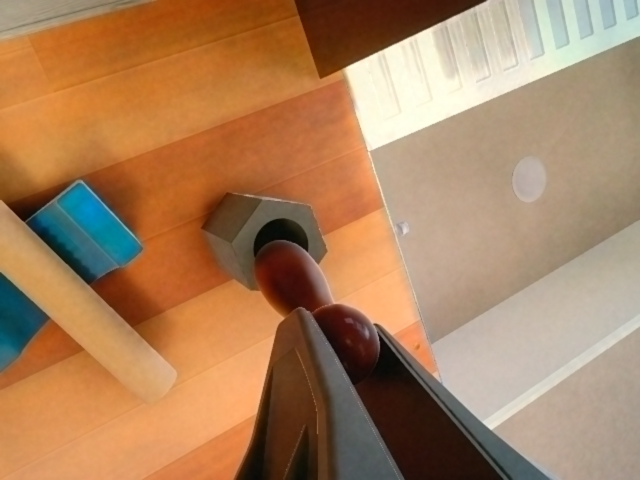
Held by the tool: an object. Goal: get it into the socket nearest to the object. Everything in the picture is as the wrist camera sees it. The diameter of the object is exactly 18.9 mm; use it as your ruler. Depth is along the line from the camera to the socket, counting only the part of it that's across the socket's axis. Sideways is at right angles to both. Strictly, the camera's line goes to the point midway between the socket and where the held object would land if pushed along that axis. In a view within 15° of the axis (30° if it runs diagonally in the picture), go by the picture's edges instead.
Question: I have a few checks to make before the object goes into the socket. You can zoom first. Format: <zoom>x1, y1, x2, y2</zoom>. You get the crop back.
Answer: <zoom>200, 150, 410, 360</zoom>
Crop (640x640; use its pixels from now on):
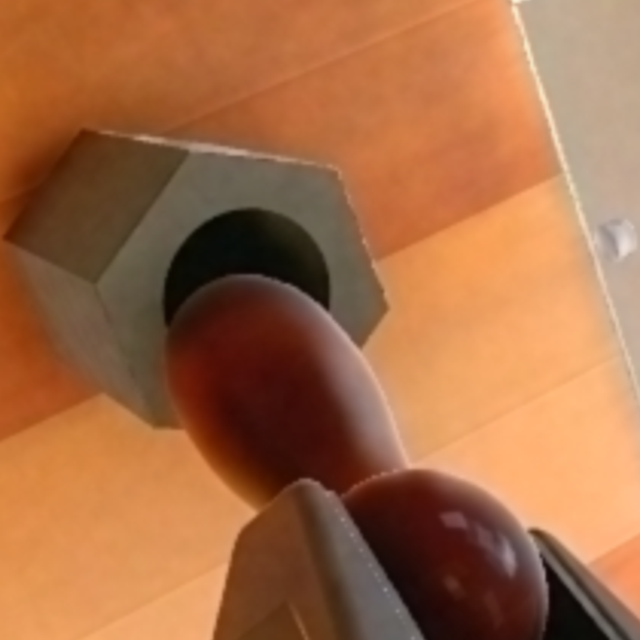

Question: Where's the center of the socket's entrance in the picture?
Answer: x=248, y=296

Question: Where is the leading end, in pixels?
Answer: x=239, y=348

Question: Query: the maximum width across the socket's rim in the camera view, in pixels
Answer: 178

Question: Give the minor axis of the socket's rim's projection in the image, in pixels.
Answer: 165

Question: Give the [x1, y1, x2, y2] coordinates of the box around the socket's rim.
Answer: [163, 208, 330, 384]

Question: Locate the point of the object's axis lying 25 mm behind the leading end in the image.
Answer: x=295, y=423

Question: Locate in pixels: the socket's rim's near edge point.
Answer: x=171, y=261

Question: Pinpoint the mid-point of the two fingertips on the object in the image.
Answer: x=387, y=525

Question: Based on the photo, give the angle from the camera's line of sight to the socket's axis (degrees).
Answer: 22

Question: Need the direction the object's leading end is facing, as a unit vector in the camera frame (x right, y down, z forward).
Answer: [-0.28, -0.24, 0.93]

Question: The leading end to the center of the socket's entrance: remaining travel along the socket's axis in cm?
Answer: 0.38 cm

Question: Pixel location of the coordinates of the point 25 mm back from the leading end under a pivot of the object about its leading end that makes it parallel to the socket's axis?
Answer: x=330, y=392

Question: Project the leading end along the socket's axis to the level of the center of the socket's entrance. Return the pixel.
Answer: x=227, y=342

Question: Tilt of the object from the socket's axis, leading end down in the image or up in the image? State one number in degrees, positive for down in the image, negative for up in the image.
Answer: -9

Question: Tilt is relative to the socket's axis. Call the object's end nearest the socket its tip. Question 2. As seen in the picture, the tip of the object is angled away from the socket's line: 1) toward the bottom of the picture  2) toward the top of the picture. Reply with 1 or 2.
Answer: 2

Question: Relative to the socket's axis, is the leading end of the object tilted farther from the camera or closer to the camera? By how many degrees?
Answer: 4 degrees farther

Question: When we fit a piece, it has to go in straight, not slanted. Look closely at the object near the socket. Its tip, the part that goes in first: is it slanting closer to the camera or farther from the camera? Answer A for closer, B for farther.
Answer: B
